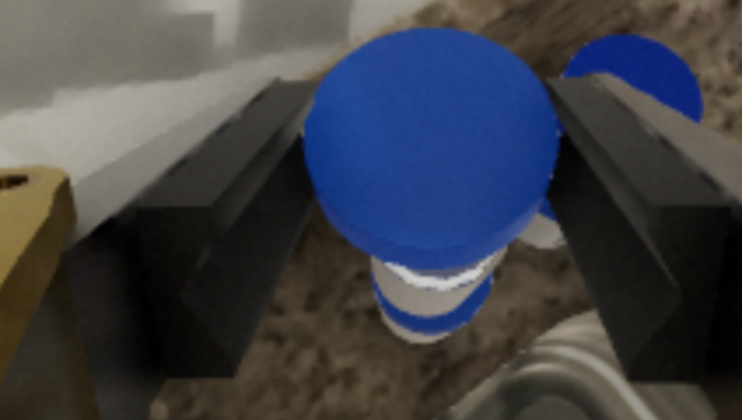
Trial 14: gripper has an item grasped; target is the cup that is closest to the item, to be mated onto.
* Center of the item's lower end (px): (429, 156)
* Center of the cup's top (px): (438, 219)
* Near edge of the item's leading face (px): (400, 266)
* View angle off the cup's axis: 19°
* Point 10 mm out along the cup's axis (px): (441, 208)
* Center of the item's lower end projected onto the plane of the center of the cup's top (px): (410, 256)
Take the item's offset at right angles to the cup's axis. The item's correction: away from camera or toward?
Away from the camera.
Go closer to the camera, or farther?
Farther.
